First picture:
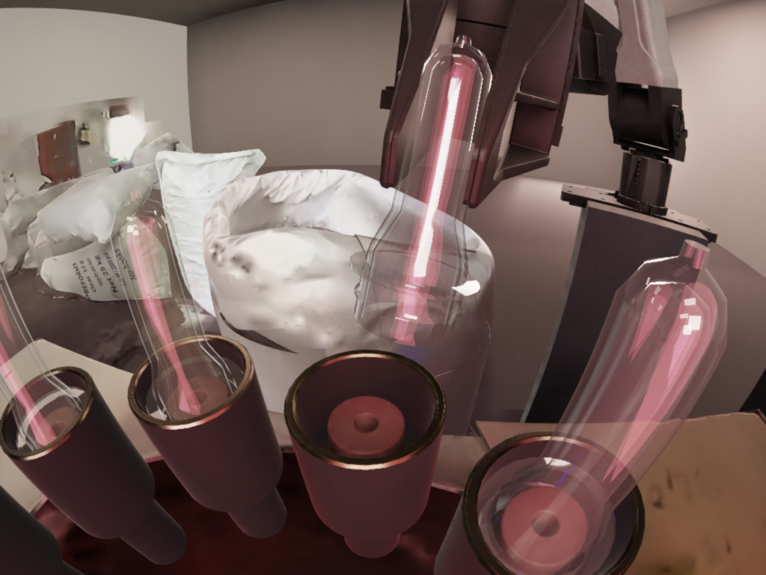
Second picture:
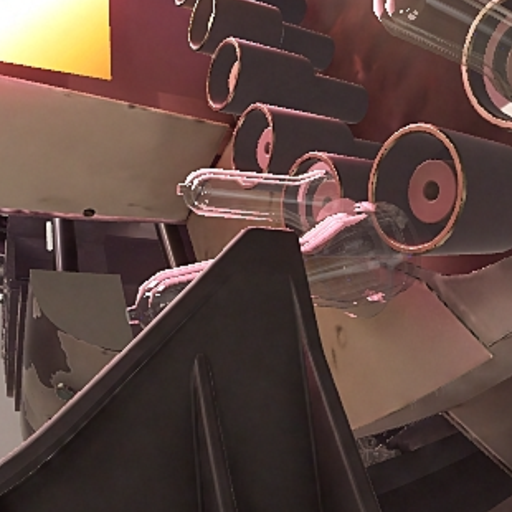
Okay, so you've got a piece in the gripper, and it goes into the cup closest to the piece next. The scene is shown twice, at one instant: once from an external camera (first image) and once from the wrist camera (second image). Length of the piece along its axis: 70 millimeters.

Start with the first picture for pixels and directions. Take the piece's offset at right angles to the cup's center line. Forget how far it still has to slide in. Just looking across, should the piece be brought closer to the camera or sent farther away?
closer
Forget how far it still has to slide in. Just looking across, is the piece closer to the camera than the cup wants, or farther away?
farther away
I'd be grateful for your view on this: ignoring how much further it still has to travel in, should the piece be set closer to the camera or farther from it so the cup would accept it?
closer
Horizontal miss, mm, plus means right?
9 mm
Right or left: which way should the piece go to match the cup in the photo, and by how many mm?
Left, 9 mm
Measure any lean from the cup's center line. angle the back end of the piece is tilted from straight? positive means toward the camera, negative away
-8.4°
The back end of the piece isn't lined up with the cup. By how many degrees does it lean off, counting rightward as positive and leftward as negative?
+10.7°
